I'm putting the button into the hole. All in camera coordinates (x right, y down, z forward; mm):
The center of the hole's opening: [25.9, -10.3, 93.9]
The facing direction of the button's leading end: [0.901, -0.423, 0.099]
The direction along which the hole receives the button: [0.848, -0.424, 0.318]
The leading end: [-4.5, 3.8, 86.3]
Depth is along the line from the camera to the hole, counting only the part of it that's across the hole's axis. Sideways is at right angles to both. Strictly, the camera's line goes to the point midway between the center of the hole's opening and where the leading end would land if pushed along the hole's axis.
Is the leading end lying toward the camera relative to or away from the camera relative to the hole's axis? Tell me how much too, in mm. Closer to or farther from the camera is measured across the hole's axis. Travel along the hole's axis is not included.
3.5 mm away

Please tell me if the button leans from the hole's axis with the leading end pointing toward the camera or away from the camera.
Toward

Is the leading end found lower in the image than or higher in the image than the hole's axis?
Higher
